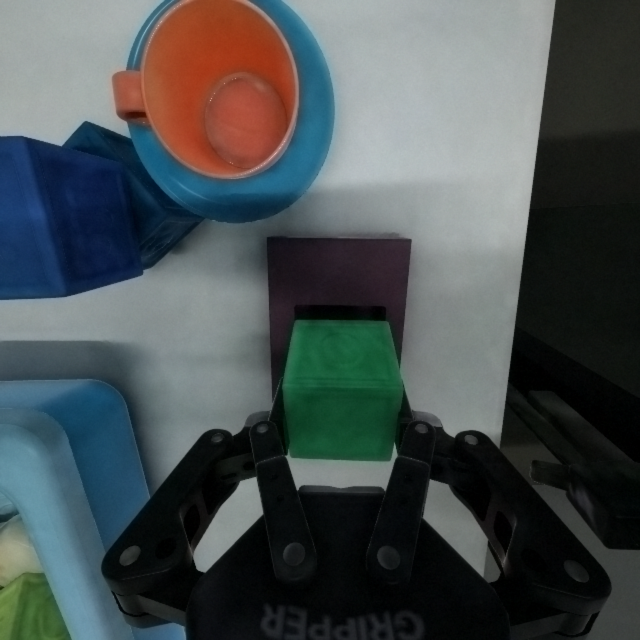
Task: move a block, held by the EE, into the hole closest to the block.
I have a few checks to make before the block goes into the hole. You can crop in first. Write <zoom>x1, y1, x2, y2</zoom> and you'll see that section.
<zoom>250, 280, 470, 500</zoom>
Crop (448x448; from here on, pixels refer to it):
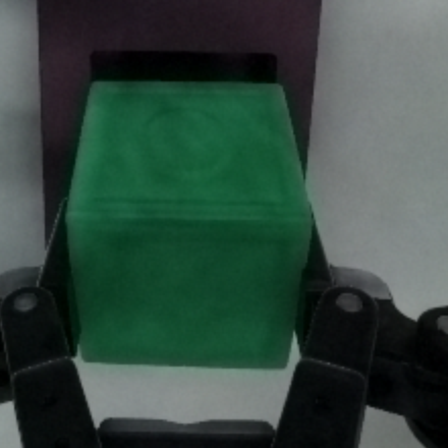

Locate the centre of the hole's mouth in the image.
(181, 140)

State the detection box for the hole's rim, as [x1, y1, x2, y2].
[90, 49, 278, 224]

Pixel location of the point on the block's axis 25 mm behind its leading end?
(184, 213)

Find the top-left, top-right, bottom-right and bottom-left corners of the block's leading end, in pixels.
(90, 77), (282, 80), (265, 221), (100, 216)

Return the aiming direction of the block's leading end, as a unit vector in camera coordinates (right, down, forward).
[0.05, -0.55, 0.83]

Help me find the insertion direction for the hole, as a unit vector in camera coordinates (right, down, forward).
[0.04, -0.29, 0.96]

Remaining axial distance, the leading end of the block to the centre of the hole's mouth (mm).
10 mm

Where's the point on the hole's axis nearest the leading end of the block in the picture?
(181, 152)

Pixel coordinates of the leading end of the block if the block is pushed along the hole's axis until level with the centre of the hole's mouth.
(183, 141)

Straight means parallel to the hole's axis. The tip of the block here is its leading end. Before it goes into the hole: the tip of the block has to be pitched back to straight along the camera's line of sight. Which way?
Away from the lens

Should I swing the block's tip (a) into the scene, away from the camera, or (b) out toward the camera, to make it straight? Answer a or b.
a

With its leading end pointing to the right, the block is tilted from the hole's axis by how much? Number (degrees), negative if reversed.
2

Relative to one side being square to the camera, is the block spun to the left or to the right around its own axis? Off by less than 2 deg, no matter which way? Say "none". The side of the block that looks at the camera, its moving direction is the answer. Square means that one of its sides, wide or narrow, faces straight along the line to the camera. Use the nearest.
none

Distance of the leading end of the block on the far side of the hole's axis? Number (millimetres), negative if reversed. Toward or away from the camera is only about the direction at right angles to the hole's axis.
0

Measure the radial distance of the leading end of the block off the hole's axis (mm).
1
